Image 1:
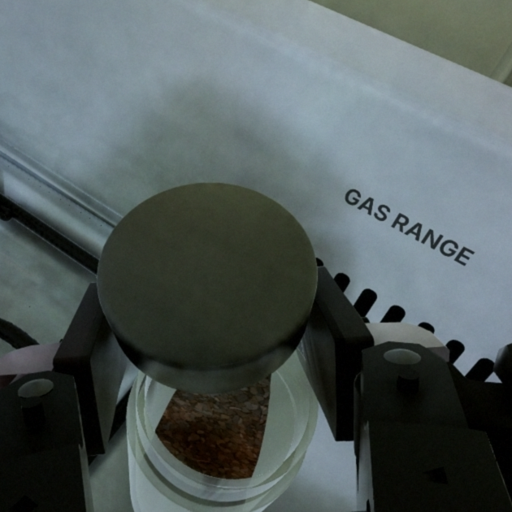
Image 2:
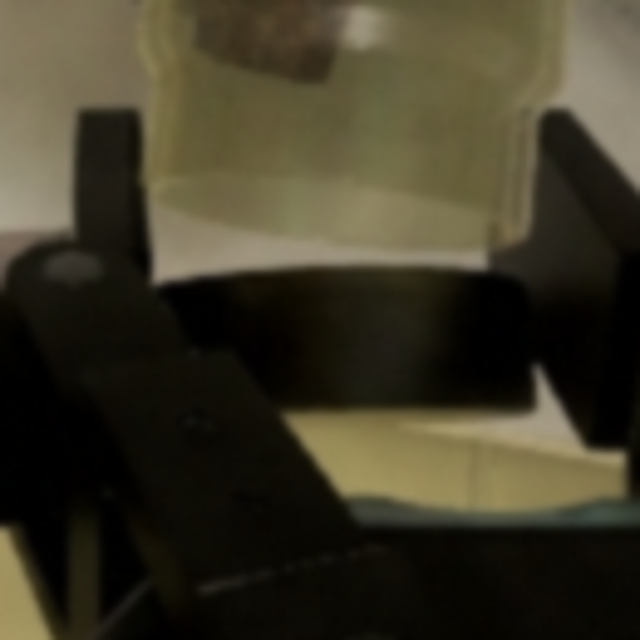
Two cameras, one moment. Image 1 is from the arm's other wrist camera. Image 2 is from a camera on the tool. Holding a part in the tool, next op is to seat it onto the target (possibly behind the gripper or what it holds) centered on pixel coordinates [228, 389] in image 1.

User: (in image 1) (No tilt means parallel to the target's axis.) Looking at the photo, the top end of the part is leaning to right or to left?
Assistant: left
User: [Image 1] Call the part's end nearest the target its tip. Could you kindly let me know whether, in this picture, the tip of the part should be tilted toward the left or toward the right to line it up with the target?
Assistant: The tip should be tilted toward the left.
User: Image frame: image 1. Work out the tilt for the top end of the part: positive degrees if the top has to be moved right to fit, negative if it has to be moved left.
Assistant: +8°
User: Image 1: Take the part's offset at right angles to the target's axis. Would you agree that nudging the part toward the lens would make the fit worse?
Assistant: No
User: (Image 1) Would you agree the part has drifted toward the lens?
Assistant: No
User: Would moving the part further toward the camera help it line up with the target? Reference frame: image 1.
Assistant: Yes
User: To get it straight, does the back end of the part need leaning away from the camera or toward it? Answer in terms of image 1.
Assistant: Away from the camera
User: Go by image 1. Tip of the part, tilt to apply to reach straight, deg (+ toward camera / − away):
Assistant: 5°
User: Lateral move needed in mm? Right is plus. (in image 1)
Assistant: 9.4 mm
